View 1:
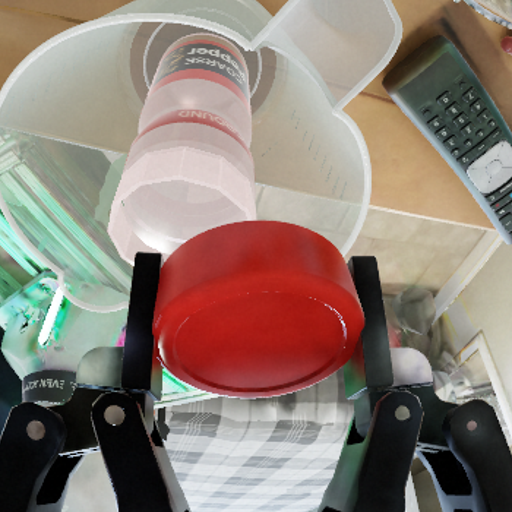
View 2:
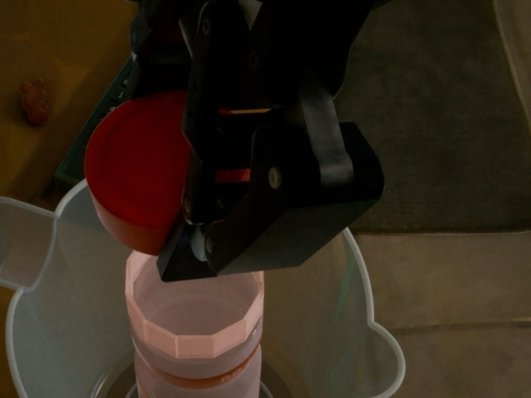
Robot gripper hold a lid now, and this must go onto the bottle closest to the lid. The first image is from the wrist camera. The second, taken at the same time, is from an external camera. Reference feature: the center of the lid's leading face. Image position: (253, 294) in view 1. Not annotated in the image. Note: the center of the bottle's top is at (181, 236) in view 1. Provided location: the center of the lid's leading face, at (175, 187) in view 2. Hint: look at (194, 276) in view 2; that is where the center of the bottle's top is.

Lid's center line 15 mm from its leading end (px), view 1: (257, 336)
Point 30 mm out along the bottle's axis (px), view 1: (171, 313)
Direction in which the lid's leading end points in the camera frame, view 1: [-0.10, -0.48, 0.87]
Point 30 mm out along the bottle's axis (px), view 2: (193, 231)
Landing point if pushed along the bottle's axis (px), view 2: (177, 222)
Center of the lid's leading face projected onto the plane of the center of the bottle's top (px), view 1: (251, 238)
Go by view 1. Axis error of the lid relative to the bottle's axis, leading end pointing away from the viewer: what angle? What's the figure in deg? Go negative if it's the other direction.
5
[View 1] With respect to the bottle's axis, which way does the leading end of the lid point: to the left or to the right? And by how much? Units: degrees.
Left, 2°
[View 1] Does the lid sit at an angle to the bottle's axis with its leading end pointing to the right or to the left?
Left
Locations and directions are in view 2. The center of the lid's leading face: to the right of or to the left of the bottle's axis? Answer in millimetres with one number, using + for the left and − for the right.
5.3
